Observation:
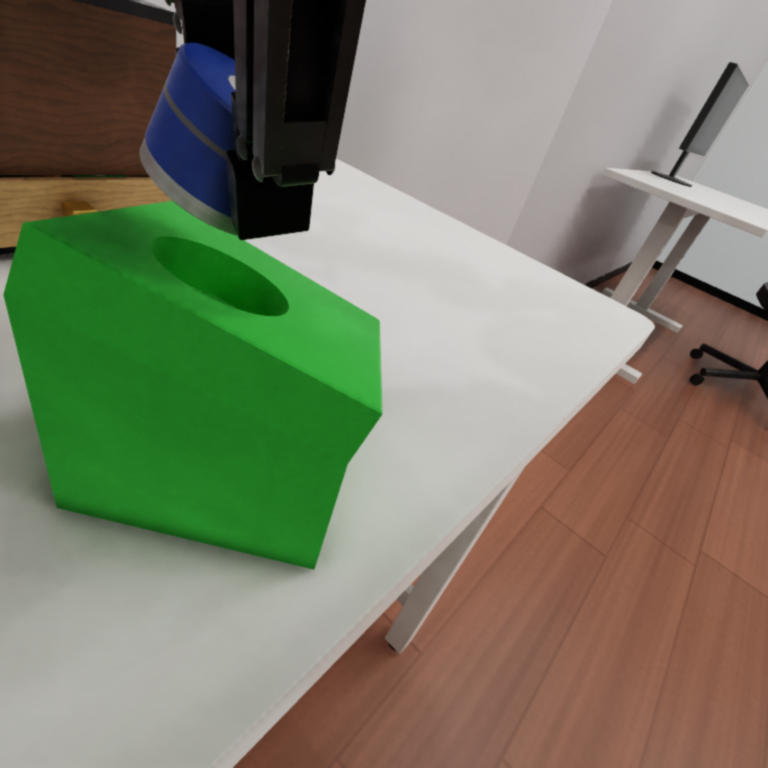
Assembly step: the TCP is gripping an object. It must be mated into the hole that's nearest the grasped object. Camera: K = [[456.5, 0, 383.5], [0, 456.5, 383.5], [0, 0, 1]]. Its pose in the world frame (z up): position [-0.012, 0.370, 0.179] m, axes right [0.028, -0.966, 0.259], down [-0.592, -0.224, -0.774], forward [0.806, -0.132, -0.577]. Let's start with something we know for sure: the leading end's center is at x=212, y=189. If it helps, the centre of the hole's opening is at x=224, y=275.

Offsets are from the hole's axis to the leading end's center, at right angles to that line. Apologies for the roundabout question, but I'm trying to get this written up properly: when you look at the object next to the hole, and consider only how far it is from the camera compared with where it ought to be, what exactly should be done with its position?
Move it farther from the camera
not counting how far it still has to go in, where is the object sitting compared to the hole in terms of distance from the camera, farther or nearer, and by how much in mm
nearer, 3.8 mm
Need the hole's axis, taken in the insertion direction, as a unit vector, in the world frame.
[-0.19, 0.29, -0.94]
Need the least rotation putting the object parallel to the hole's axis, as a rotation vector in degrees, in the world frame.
[-6, 13, 5]
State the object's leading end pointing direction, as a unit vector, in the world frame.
[0.05, 0.40, -0.92]
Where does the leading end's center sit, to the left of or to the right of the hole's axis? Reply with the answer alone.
Left
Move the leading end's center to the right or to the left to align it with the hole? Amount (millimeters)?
12.3 mm right
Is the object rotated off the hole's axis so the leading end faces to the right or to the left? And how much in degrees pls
4° left
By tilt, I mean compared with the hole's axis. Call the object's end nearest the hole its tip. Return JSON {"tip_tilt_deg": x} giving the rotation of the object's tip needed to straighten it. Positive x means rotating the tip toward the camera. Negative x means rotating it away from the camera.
{"tip_tilt_deg": 14}
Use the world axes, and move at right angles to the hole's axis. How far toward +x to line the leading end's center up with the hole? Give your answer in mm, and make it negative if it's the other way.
5.4
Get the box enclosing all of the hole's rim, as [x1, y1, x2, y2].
[150, 236, 288, 316]
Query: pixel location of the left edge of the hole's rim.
x=151, y=240
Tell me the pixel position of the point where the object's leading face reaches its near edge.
x=195, y=217
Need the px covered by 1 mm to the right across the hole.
3.5
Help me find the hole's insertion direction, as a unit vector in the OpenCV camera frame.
[-0.52, 0.78, 0.35]
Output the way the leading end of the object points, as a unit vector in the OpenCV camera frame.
[-0.62, 0.59, 0.51]
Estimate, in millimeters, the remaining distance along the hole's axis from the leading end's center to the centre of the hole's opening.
22.3 mm
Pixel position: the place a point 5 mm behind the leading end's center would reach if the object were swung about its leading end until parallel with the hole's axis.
x=219, y=172
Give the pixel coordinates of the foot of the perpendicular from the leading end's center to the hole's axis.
x=255, y=210
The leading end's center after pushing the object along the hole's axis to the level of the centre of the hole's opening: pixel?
x=182, y=260
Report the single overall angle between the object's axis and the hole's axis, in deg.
15
